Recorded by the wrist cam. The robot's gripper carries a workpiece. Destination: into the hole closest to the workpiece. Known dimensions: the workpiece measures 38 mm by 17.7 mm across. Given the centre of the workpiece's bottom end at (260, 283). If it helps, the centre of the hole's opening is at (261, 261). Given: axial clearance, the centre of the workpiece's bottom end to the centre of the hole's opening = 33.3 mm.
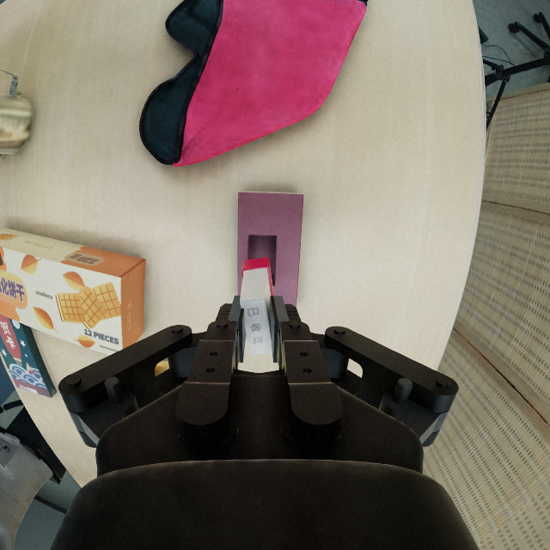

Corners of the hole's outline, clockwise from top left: (248, 234), (277, 235), (275, 286), (247, 285)
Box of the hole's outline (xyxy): [247, 234, 277, 286]
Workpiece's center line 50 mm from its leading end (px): (257, 315)
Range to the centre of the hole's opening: 23.0 cm
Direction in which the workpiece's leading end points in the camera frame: [-0.03, -0.32, 0.95]
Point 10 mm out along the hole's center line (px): (261, 264)
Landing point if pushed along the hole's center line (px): (260, 269)
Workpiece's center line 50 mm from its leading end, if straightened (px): (258, 315)
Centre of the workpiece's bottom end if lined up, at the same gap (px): (261, 274)
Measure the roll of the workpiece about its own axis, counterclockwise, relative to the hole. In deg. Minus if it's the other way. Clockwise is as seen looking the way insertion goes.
9
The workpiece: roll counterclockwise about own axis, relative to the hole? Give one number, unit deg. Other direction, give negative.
9
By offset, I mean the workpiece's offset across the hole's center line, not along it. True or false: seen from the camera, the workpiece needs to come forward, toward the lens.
True
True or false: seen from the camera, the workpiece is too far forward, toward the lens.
False
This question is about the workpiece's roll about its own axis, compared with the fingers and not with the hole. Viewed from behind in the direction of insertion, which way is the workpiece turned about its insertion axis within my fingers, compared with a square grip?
Anticlockwise
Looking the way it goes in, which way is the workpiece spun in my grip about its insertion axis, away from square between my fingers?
Counterclockwise
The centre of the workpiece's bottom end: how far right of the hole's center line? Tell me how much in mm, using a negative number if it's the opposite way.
-0.4
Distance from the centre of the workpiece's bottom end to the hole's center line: 7.2 mm
